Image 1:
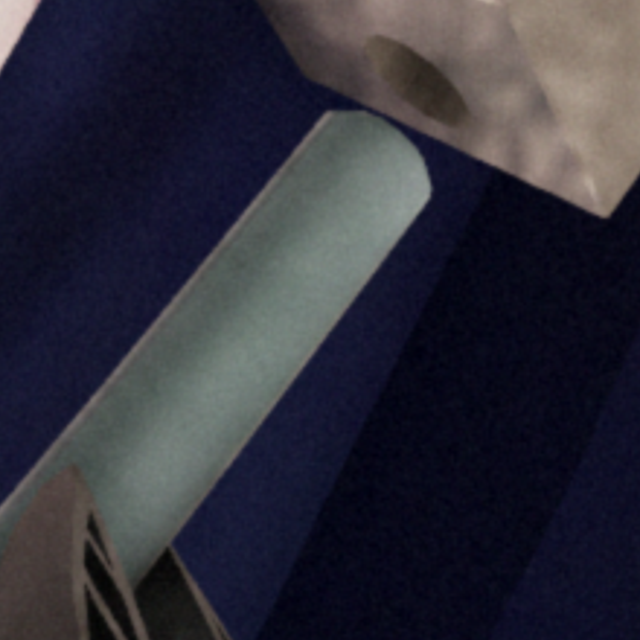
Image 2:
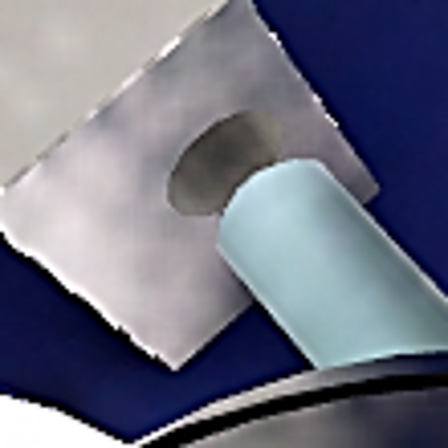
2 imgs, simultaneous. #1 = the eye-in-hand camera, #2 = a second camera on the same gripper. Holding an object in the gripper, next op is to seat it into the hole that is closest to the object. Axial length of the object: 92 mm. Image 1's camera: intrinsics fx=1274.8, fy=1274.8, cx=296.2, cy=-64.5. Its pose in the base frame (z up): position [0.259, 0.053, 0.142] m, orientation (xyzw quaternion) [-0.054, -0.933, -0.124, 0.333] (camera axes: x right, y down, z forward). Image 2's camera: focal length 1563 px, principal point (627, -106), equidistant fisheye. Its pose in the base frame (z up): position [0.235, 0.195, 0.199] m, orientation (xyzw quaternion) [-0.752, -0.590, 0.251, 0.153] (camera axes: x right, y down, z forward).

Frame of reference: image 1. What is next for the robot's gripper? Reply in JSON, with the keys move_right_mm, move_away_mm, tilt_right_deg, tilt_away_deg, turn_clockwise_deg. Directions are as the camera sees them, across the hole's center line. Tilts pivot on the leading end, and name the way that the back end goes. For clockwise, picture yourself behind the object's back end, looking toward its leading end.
{"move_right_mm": -2.3, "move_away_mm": 0.8, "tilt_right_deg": -1, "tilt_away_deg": 2, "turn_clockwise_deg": 0}
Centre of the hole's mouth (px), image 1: (416, 82)
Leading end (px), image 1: (389, 140)
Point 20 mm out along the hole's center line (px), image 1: (326, 190)
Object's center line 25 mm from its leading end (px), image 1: (274, 285)
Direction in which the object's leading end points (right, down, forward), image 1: [0.62, -0.68, 0.39]
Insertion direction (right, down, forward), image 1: [0.64, -0.68, 0.36]
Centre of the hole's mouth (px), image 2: (226, 164)
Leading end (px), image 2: (263, 198)
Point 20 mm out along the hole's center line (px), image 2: (312, 263)
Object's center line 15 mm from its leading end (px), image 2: (328, 275)
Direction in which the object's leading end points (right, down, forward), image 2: [-0.66, -0.53, 0.53]
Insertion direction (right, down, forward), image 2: [-0.68, -0.54, 0.50]
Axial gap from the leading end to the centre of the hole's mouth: 9.3 mm
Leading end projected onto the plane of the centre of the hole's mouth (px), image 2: (224, 153)
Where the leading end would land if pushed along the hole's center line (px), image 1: (430, 90)

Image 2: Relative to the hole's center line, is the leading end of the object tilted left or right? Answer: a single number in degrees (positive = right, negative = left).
1
